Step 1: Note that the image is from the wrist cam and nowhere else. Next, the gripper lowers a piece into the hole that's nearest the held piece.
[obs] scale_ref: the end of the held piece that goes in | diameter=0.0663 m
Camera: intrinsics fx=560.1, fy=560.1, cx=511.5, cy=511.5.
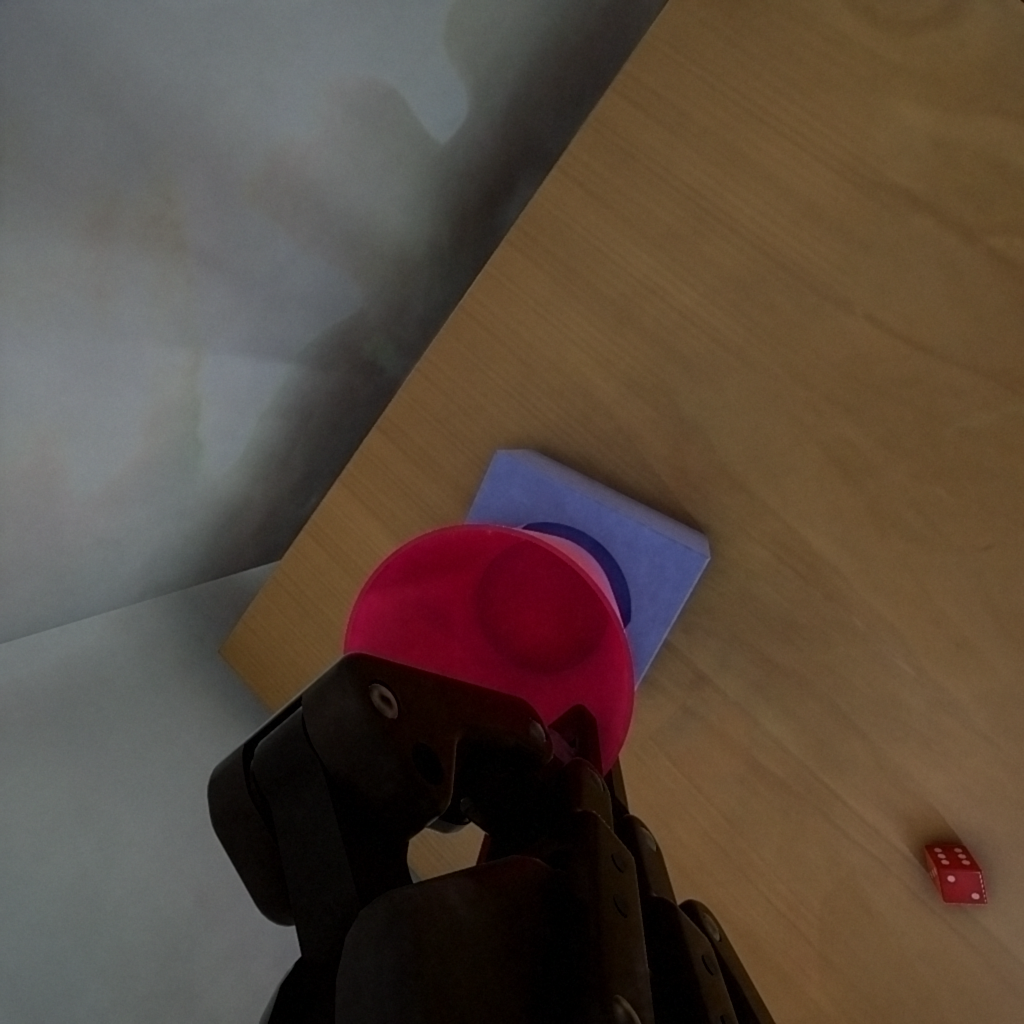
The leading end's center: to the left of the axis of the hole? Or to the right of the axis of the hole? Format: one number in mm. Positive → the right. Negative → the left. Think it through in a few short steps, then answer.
Leading end at [542, 604], hole at [547, 604]
Gap along the axis ≈ 4.0 mm
Pushed straight in, it lands at [545, 601]
Its miss has a component of 2.3 px to the left
Scale that way ≈ 2.39 px/mm
Offset = 2.3 / 2.39 = 1.0 mm
Answer: -1.0
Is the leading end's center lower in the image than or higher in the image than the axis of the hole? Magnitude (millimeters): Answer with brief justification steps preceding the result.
Leading end at [542, 604], hole at [547, 604]
Gap along the axis ≈ 4.0 mm
Pushed straight in, it lands at [545, 601]
Its miss has a component of 1.9 px toward the top of the picture
Scale that way ≈ 2.39 px/mm
Offset = 1.9 / 2.39 = 0.8 mm
Answer: 0.8 mm higher
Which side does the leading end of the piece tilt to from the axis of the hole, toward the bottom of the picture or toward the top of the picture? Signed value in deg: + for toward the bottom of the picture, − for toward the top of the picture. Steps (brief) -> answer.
Leading end at [542, 604]
50 mm back along its center line: [511, 638]
If it were straight, that would be at [501, 646]
The difference has a component of 9.0 px toward the top of the picture
At about 3.07 px/mm, that's 9.0 / 3.07 = 2.9 mm
Its rear end leans asin(2.9 / 50) = 3° that way, so its leading end points toward the bottom of the picture
Answer: 3
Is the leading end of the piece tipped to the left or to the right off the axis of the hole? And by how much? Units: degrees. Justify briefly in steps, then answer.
Leading end at [542, 604]
50 mm back along its center line: [511, 638]
If it were straight, that would be at [501, 646]
The difference has a component of 9.3 px to the right
At about 3.03 px/mm, that's 9.3 / 3.03 = 3.1 mm
Its rear end leans asin(3.1 / 50) = 4° that way, so its leading end points to the left
Answer: 4° left
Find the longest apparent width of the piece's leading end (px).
143
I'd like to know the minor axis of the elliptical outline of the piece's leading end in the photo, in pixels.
135
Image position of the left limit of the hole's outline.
[470, 597]
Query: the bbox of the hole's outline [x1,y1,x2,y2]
[470, 521, 631, 683]
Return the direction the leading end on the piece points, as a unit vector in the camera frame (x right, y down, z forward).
[0.25, -0.05, 0.97]
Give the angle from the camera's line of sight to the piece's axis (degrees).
17
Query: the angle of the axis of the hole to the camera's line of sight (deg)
21
